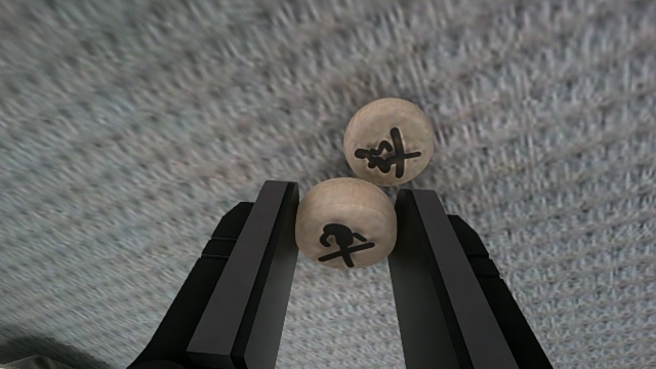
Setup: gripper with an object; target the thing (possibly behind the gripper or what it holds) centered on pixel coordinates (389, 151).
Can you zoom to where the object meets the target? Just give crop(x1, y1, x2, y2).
crop(250, 10, 540, 300)
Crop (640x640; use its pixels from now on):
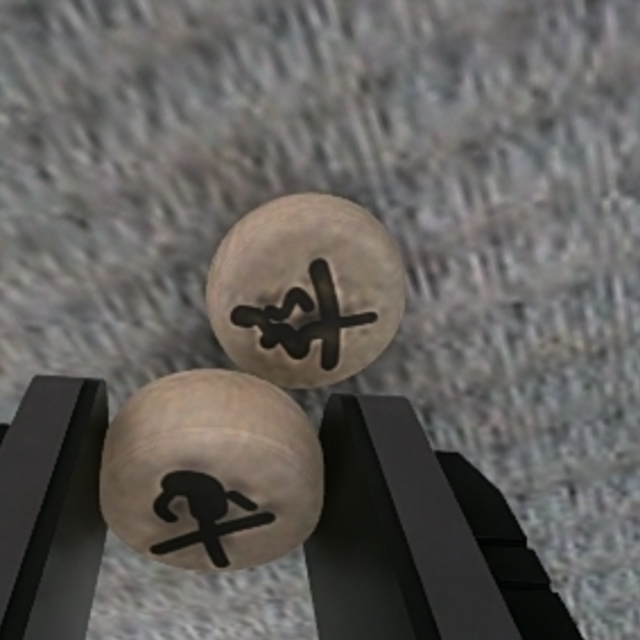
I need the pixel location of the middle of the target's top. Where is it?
(307, 310)
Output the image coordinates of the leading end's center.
(210, 441)
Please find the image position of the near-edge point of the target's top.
(300, 214)
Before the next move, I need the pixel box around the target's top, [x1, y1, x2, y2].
[212, 213, 408, 391]
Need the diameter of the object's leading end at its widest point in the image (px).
203 px
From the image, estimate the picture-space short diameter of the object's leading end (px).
140 px
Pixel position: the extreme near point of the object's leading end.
(193, 363)
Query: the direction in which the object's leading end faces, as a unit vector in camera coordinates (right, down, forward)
[0.06, -0.65, 0.75]
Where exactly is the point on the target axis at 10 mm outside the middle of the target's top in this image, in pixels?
(320, 347)
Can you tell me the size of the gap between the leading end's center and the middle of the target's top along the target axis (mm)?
11.1 mm
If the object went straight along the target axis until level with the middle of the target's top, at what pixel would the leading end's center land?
(211, 392)
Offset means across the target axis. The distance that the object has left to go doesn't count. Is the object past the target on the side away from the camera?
Yes
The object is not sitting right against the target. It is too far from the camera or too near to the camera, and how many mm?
Too far from the camera, by 10.0 mm.
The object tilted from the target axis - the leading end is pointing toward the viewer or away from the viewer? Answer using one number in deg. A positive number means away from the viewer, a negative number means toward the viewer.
-10
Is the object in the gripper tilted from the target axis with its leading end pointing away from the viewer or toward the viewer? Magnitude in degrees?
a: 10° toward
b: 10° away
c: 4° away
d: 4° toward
a
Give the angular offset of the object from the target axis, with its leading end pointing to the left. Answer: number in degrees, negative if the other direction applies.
-2
